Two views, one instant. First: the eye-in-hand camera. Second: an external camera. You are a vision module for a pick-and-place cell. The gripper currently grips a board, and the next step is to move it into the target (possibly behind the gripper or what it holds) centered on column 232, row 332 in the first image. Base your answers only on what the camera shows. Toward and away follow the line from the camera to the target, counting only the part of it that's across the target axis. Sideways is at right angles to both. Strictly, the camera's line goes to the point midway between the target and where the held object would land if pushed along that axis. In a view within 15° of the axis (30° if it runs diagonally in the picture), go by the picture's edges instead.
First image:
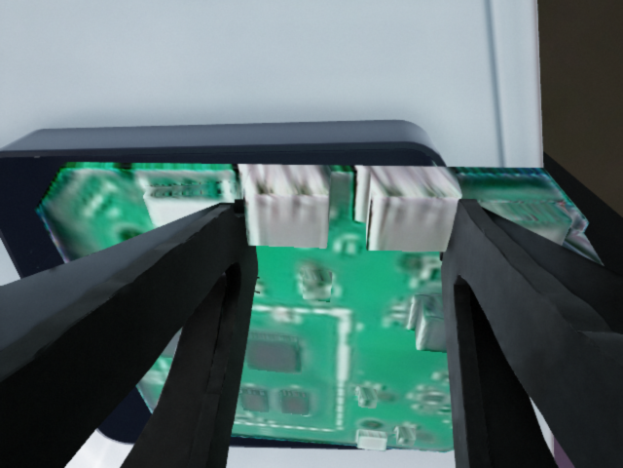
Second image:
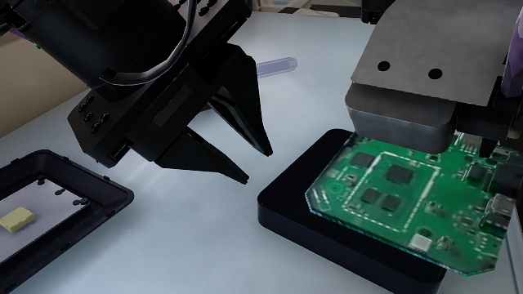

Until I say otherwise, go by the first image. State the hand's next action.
Tilt the board's tail end 9 deg nearer to the camera, pivoting on its leading end. Shift the board 19.8 mm to the left and 11.9 mm further from the camera. Then guide it straight in.
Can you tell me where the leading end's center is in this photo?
(305, 344)
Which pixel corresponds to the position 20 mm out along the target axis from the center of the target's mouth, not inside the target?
(215, 391)
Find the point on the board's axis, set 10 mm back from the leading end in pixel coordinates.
(301, 380)
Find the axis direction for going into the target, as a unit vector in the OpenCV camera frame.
[0.05, -0.52, 0.85]
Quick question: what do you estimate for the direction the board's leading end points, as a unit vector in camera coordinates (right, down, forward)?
[0.09, -0.64, 0.76]
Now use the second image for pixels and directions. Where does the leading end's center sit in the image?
(413, 179)
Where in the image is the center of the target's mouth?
(371, 186)
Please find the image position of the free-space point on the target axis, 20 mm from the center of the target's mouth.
(376, 161)
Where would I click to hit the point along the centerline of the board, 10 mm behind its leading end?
(415, 167)
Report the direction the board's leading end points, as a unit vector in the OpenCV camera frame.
[0.14, 0.77, 0.62]
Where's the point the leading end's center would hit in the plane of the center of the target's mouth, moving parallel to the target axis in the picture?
(410, 193)
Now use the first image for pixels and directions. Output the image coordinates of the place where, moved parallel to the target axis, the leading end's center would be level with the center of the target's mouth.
(308, 314)
